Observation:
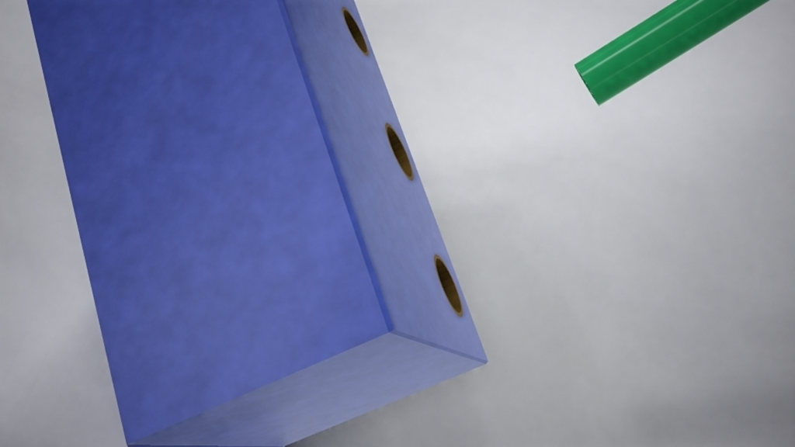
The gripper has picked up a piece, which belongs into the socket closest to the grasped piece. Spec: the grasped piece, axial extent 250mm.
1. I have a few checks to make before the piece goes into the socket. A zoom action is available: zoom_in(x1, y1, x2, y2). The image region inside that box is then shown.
zoom_in(355, 0, 795, 440)
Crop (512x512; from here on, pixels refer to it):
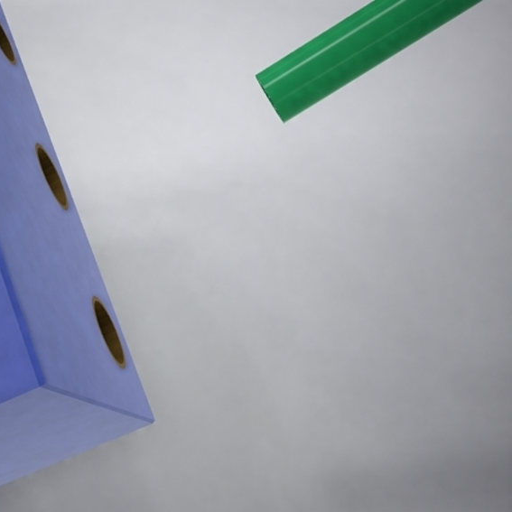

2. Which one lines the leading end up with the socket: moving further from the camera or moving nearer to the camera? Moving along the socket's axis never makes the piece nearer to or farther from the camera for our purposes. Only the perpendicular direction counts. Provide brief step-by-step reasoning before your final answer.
Leading end at [269, 99], socket at [52, 176]
Gap along the axis ≈ 35.2 mm
Pushed straight in, it lands at [63, 196]
Its miss has a component of 1.7 px further from the camera
Scale that way ≈ 1.3 px/mm
Offset = 1.7 / 1.3 = 1.3 mm
So: nearer

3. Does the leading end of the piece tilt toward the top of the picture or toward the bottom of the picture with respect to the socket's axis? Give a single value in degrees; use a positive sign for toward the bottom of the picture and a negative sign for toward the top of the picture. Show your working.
Leading end at [269, 99]
20 mm back along its center line: [388, 27]
If it were straight, that would be at [396, 39]
The difference has a component of 14.2 px toward the top of the picture
At about 6.8 px/mm, that's 14.2 / 6.8 = 2.1 mm
Its rear end leans asin(2.1 / 20) = 6° that way, so its leading end points toward the bottom of the picture
So: 6

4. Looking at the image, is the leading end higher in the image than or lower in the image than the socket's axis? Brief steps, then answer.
Leading end at [269, 99], socket at [52, 176]
Gap along the axis ≈ 35.2 mm
Pushed straight in, it lands at [63, 196]
Its miss has a component of 23.3 px toward the bottom of the picture
Scale that way ≈ 6.32 px/mm
Offset = 23.3 / 6.32 = 3.7 mm
So: lower
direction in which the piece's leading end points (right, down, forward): [-0.84, 0.50, 0.21]
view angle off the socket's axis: 78 degrees
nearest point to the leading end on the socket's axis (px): [259, 77]
